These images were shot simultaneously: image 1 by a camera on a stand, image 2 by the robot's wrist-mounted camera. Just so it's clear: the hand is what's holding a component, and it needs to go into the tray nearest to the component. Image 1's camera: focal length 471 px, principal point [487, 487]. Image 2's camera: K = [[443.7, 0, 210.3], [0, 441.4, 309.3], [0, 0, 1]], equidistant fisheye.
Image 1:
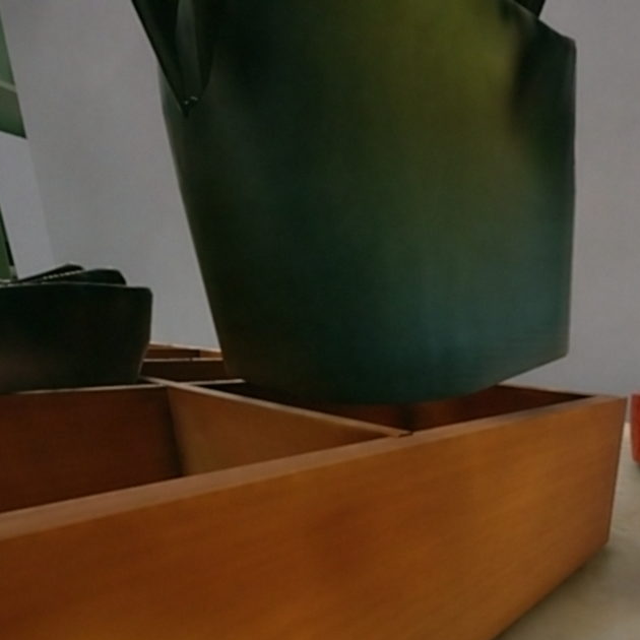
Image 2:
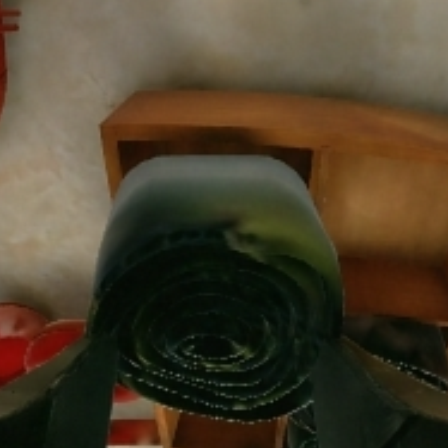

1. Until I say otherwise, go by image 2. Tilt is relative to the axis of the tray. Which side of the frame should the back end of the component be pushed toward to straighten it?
Left
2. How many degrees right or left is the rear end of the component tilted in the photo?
8° right.
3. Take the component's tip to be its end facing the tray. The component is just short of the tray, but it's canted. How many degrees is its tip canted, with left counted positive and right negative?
+8°
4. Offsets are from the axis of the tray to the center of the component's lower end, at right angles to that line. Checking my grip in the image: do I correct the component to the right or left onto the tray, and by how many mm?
Right, 0.7 mm
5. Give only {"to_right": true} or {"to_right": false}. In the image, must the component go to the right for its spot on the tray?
{"to_right": true}
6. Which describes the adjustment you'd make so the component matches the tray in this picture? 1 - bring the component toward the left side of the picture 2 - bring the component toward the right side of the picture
2
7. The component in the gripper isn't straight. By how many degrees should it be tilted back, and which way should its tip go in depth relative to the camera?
4°, tip toward the camera
